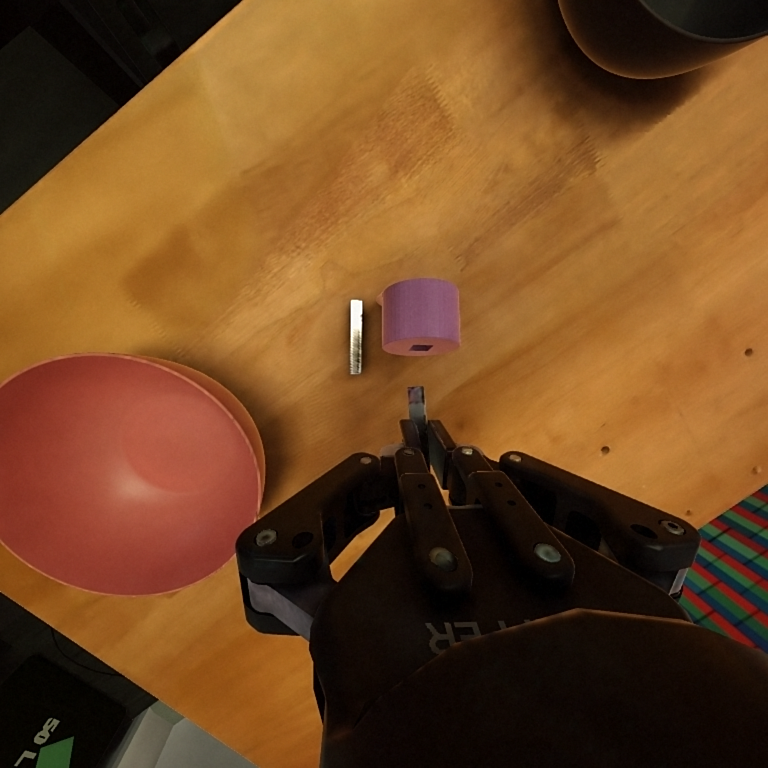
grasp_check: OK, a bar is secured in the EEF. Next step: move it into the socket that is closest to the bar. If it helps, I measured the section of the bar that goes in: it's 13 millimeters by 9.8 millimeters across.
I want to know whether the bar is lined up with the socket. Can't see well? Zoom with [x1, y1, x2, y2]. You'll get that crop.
[340, 300, 500, 460]
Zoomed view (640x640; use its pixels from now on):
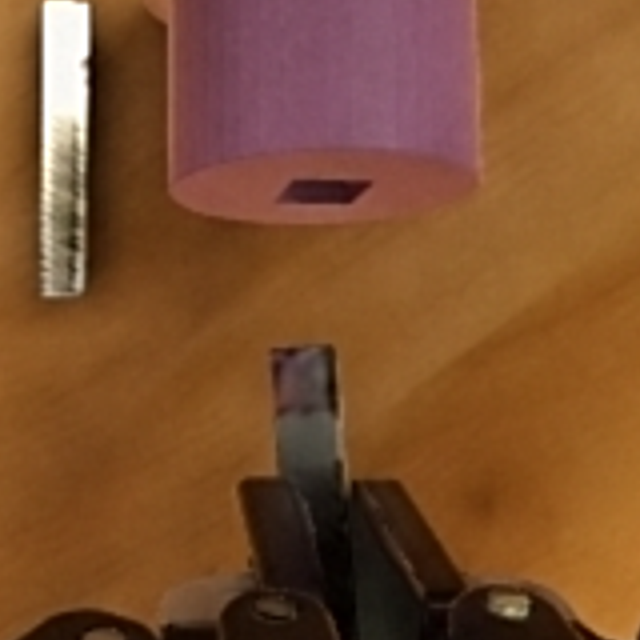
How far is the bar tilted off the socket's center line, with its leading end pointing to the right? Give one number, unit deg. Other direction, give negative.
-1.9
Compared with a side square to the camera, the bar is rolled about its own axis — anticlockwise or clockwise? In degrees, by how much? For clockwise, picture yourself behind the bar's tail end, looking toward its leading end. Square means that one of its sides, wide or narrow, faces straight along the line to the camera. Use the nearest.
anticlockwise, 4.1°
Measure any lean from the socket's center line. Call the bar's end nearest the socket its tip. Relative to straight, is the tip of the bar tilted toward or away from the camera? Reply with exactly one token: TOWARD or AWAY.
AWAY
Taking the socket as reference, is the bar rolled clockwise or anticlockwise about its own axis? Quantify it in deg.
anticlockwise, 17.2°
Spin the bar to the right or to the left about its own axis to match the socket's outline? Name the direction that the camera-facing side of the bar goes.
right
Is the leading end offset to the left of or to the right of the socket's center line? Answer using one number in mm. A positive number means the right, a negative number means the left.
-3
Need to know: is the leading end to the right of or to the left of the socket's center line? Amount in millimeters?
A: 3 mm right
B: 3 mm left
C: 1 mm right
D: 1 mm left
B
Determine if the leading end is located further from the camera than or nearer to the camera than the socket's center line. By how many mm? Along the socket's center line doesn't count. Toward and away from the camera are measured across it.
Can't tell exactly from this view: probably between 2 mm nearer and 9 mm further. I'd look again from closer, or from another side.
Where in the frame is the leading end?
(305, 356)
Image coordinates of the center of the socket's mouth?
(323, 192)
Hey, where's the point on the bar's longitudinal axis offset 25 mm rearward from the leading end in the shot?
(314, 522)
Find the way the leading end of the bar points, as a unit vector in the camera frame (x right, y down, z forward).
[-0.02, -0.96, 0.27]
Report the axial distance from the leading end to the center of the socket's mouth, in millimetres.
25 mm
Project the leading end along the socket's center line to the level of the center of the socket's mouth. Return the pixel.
(302, 197)
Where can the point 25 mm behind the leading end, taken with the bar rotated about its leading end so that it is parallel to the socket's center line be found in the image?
(308, 523)
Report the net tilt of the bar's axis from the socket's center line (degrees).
9.3°
